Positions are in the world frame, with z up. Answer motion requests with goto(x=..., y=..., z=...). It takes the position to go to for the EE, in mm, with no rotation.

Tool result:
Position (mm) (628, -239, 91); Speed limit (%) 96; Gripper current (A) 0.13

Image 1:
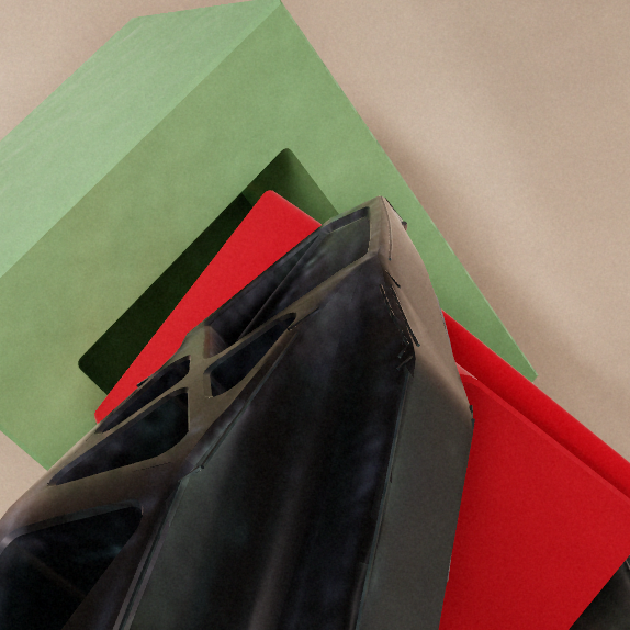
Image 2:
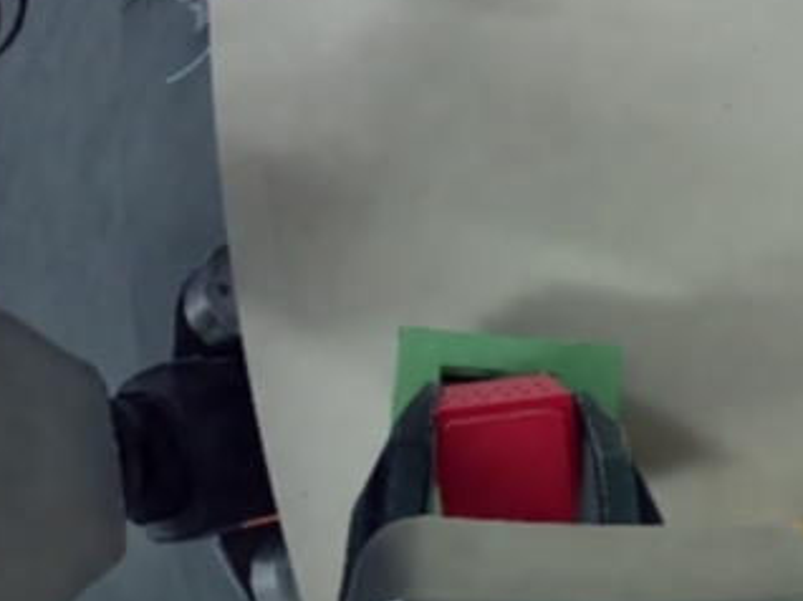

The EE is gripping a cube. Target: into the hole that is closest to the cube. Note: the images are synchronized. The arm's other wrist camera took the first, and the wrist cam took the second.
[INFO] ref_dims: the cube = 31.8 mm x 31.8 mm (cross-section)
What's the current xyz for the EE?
(628, -239, 91)
